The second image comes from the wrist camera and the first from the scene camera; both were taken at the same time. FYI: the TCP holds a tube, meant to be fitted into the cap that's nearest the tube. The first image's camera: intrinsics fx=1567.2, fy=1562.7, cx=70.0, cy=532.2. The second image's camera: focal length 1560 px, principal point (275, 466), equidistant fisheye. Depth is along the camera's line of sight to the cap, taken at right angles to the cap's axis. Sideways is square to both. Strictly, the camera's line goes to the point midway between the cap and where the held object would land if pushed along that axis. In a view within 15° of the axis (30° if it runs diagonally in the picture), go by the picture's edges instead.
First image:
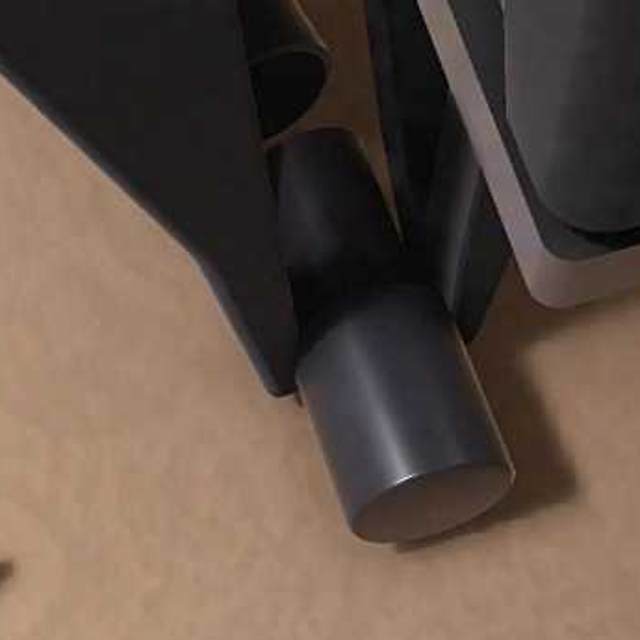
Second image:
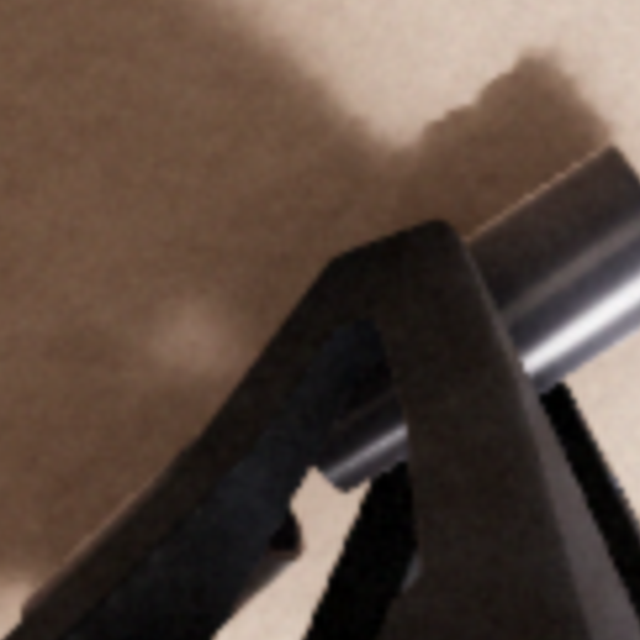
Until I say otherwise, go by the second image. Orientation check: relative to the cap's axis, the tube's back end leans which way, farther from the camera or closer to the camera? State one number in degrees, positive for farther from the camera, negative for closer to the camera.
4.1
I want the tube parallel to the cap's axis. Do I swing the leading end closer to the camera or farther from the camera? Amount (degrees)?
Farther, 4.1 degrees
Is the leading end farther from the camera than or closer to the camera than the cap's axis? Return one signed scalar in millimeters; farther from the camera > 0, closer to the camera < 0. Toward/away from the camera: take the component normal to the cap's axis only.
-0.2
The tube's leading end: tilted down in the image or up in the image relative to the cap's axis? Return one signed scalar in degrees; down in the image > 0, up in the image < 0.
-9.0
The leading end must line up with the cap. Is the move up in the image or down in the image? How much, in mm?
Up, 0.4 mm
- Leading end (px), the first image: (305, 167)
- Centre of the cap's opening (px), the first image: (265, 101)
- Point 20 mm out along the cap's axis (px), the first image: (346, 234)
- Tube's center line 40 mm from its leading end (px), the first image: (421, 475)
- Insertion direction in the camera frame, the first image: [-0.40, -0.84, 0.36]
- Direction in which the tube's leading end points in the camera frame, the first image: [-0.24, -0.89, 0.39]
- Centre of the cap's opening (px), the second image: (247, 496)
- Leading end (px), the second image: (315, 439)
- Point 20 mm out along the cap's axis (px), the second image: (377, 377)
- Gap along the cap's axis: 10.3 mm
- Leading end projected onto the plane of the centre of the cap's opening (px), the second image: (249, 499)
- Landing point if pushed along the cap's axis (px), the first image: (264, 99)
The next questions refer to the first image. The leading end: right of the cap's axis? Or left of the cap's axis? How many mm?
0.0 mm
